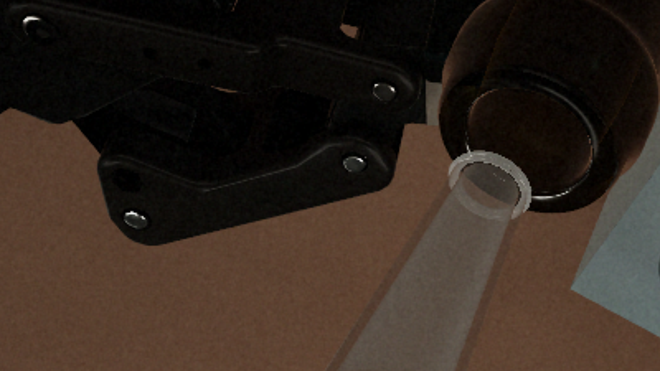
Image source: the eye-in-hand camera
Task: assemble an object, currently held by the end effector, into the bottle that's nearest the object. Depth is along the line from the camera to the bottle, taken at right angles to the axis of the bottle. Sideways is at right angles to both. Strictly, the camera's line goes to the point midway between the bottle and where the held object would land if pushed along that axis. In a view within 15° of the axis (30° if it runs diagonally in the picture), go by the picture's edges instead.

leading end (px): x=491, y=182
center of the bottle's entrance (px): x=527, y=144
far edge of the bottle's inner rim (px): x=506, y=186
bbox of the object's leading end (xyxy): [450, 147, 533, 215]
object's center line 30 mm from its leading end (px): x=416, y=333
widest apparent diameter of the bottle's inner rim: 136 px
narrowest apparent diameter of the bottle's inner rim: 95 px
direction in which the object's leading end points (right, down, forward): [0.26, -0.74, 0.62]
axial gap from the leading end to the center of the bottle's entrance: 14.3 mm
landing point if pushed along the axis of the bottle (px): x=522, y=118
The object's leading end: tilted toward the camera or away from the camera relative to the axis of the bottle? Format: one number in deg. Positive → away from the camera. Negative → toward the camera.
0
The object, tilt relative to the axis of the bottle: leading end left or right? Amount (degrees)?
right, 1 degree
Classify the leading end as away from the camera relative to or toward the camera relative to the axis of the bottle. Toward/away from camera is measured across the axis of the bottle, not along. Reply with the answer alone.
toward
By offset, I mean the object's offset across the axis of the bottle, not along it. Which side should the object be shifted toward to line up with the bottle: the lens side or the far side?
the far side
